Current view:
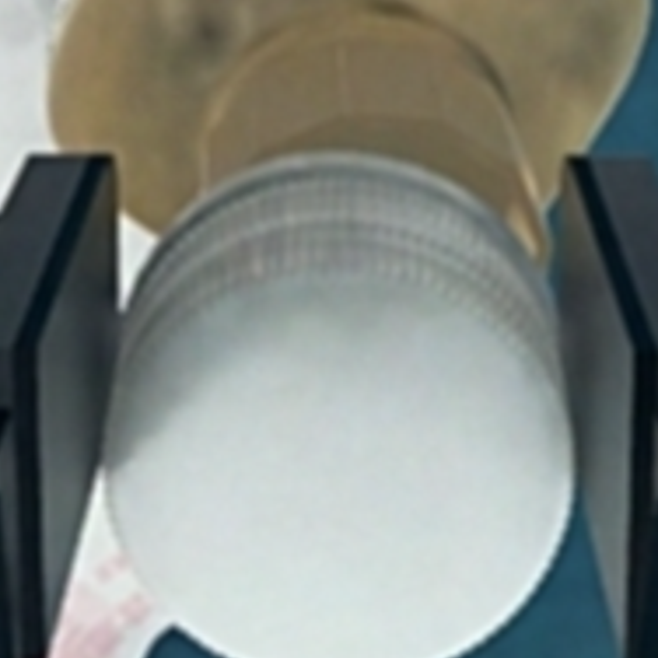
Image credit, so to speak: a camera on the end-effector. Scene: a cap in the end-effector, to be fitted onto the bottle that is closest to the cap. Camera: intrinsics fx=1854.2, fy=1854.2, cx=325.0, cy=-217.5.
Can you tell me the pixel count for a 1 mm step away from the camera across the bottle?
9.7

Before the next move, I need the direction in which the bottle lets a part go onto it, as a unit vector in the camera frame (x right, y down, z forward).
[-0.04, -0.30, 0.95]

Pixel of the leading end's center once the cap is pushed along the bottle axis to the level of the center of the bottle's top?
x=333, y=295

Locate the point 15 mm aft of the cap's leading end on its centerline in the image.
x=338, y=455

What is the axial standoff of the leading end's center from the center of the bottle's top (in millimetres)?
9.3 mm

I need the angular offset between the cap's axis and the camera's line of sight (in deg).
29°

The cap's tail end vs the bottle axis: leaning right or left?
Left

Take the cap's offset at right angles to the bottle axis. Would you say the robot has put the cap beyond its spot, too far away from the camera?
Yes

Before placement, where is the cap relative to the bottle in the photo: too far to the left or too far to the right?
It's too far to the left.

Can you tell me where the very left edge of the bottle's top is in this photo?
x=196, y=291

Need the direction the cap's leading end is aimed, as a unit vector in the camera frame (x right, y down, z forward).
[0.01, -0.20, 0.98]

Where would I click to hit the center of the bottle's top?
x=373, y=272

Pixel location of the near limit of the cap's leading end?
x=317, y=149

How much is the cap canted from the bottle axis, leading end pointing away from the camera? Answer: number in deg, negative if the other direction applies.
+6

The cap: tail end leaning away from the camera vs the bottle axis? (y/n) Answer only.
No

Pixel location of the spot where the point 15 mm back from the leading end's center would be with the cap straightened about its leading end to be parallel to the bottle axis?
x=348, y=472

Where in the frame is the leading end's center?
x=338, y=357
